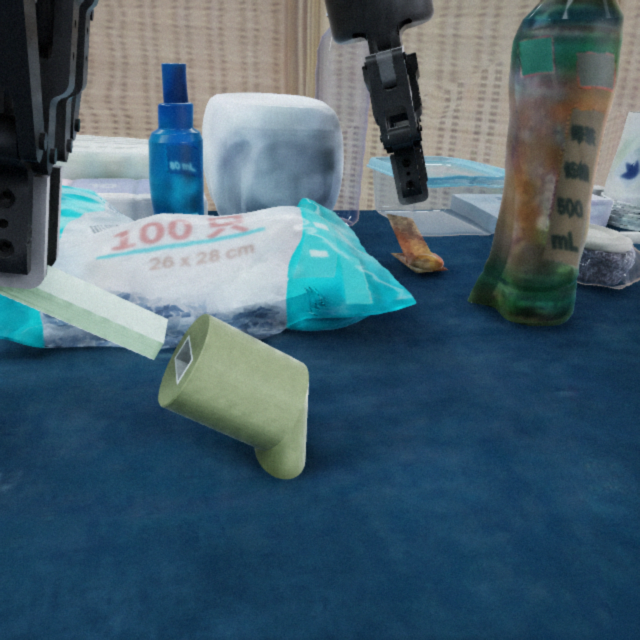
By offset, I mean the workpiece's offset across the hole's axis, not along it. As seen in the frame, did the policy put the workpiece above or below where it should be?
Above
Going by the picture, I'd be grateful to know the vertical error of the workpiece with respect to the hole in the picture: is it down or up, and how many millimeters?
Up, 3.1 mm
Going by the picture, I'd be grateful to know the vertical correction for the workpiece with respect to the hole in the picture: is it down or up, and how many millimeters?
Down, 3.1 mm
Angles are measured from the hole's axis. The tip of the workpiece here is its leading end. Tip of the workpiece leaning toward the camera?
Yes
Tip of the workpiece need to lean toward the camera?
No
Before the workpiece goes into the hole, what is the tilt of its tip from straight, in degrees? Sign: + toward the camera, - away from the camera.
+3°
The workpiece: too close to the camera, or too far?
Too far
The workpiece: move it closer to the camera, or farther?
Closer
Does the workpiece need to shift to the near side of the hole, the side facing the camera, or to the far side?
near
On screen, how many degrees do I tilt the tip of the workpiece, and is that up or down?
2°, down
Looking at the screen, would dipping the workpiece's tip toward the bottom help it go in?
Yes
